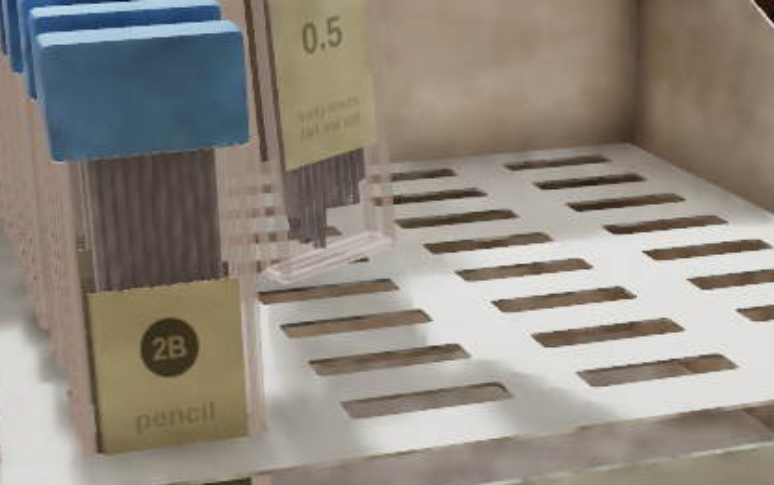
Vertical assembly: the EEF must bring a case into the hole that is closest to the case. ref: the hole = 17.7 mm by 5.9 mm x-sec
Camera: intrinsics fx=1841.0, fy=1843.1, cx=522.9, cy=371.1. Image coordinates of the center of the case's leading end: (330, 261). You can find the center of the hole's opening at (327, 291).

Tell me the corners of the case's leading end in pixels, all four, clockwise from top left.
(259, 276), (372, 236), (398, 246), (285, 287)

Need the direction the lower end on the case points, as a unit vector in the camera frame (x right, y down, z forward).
[0.04, 0.90, 0.42]

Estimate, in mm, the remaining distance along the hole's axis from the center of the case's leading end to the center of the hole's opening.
2.6 mm

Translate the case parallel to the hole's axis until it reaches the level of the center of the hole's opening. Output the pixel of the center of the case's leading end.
(331, 281)

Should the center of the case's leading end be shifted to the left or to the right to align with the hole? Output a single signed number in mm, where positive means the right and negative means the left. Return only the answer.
-0.5

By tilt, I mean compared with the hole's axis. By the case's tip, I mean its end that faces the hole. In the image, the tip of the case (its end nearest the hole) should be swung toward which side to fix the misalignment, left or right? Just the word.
left

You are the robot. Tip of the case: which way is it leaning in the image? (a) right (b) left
a

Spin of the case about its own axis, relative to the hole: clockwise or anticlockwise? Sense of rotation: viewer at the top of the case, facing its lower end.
Anticlockwise

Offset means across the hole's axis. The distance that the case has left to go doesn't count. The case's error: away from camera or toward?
Away from the camera.

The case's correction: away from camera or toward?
Toward the camera.

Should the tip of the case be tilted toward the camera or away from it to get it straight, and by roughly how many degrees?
Toward the camera, 6°

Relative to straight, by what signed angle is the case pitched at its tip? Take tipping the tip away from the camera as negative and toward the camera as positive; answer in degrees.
-6°
